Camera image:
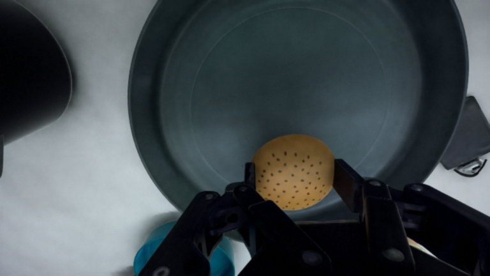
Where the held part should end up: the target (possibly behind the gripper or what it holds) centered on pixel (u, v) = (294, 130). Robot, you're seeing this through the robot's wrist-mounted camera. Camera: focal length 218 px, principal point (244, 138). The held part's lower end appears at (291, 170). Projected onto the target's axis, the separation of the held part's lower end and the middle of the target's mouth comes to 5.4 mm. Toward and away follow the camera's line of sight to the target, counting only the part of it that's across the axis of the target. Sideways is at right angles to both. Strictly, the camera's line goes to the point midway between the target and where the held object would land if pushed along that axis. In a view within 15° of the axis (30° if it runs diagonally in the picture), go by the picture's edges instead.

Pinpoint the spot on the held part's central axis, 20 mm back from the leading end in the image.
(297, 186)
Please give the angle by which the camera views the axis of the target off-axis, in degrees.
24.6°
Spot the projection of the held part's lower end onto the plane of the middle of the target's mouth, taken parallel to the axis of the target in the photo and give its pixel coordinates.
(289, 166)
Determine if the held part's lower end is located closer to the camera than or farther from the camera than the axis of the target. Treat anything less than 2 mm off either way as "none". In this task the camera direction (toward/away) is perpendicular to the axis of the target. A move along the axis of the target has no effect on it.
farther
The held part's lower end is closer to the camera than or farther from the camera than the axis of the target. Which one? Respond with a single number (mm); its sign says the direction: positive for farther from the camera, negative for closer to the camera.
28.2
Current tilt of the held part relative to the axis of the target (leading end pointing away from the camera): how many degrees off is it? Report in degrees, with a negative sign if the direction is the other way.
-3.9
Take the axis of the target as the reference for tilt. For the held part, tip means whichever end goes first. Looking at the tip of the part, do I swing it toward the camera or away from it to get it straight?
Away
